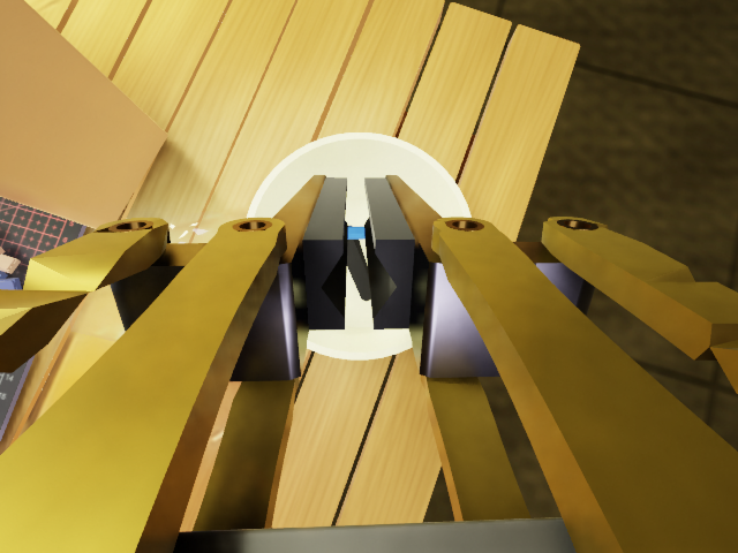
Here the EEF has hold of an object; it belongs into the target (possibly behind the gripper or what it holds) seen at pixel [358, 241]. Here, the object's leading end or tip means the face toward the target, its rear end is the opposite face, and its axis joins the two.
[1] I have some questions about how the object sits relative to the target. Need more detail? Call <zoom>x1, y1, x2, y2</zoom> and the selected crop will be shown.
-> <zoom>160, 60, 530, 430</zoom>
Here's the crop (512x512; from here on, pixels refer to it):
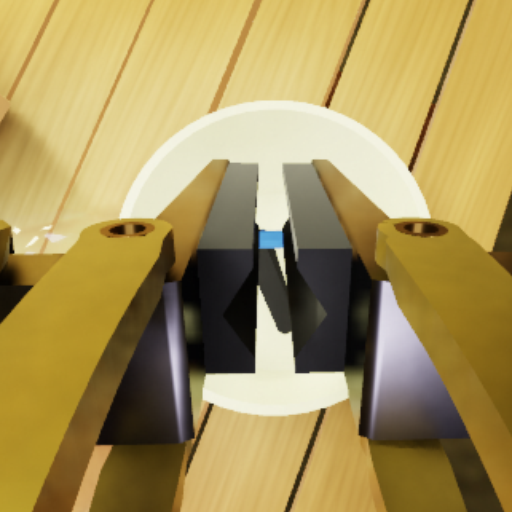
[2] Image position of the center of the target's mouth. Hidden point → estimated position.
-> (274, 251)
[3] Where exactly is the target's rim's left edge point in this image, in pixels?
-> (123, 251)
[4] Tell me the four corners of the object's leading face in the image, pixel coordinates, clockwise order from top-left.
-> (256, 234), (285, 234), (285, 248), (256, 248)
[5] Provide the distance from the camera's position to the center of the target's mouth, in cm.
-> 15.0 cm
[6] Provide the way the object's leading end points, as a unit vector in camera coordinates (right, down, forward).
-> [-0.04, 0.13, 0.99]
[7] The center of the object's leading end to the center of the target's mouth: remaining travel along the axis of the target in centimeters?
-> Can't tell exactly when looking along the axis: about 0.40 to 1.90 cm. A look from the side would help.
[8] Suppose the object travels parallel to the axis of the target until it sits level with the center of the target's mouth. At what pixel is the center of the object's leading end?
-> (272, 250)
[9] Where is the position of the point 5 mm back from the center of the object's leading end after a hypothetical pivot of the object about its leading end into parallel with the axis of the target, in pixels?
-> (270, 236)
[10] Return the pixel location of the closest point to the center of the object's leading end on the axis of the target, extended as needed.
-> (273, 242)
